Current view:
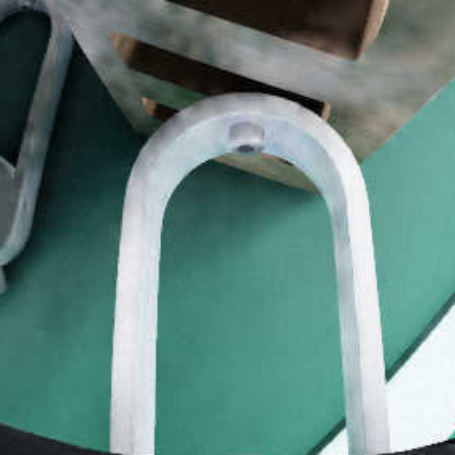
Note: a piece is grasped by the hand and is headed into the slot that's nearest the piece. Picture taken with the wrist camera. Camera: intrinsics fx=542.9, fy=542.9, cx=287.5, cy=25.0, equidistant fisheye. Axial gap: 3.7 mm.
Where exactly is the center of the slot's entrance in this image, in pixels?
(217, 84)
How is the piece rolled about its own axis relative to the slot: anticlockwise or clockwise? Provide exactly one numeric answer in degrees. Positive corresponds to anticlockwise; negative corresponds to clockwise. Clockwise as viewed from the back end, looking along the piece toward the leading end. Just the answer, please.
4
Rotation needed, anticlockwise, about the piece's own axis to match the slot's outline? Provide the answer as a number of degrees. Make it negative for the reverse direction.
-4
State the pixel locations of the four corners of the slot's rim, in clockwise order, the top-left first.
(105, 28), (335, 106), (319, 133), (123, 66)
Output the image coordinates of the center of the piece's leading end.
(246, 108)
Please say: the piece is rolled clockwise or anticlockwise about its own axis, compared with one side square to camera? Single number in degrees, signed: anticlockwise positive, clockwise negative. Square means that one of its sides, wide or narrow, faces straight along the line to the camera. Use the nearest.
1
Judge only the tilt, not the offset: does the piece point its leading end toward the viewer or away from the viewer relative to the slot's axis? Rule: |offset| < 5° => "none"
away
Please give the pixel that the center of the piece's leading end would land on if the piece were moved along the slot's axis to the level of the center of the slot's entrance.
(251, 95)
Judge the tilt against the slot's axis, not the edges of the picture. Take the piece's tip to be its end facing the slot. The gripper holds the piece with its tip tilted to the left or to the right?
The tip is tilted to the left.
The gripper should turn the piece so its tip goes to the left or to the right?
So the tip goes to the right.
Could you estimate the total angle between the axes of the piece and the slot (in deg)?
22
